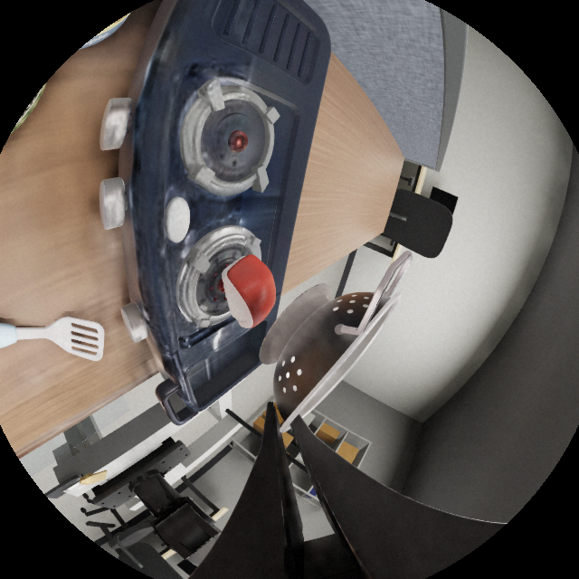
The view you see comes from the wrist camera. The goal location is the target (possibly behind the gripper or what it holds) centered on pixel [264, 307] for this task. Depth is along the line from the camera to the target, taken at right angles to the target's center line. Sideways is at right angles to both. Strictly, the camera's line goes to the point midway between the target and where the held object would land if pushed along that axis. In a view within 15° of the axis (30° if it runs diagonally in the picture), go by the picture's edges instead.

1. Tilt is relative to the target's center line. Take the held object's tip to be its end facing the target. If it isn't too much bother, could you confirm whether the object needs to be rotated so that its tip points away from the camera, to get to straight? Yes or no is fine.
No

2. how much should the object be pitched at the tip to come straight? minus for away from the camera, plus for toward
+2°

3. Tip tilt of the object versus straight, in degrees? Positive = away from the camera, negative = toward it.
+2°

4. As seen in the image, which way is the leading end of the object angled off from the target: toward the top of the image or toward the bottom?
top

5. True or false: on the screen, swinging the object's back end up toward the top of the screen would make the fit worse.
False

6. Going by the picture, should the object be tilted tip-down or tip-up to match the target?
tip-down

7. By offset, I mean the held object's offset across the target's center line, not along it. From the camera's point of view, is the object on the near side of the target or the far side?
The near side.
